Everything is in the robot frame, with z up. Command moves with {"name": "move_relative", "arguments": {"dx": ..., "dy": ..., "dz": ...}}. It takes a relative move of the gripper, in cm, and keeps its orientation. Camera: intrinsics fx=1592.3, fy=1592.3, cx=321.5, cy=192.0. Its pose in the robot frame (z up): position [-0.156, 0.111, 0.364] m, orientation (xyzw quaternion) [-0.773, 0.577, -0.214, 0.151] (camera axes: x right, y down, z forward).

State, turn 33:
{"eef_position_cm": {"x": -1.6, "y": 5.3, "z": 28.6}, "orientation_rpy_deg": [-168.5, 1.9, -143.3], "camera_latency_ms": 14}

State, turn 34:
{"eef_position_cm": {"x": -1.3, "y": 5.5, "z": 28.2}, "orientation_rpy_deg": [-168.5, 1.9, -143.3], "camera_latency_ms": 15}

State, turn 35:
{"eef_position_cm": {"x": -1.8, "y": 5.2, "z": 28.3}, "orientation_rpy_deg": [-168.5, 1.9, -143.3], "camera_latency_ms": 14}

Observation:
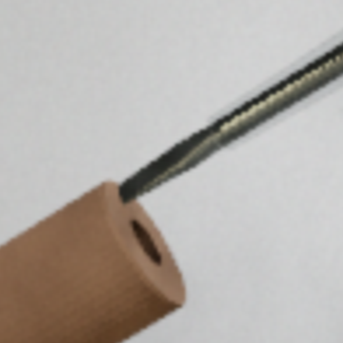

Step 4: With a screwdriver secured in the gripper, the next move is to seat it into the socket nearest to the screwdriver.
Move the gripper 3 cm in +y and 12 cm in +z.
{"name": "move_relative", "arguments": {"dx": 0.0, "dy": 3.0, "dz": 12.0}}
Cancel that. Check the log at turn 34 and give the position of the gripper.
{"x": -1.3, "y": 5.5, "z": 28.2}
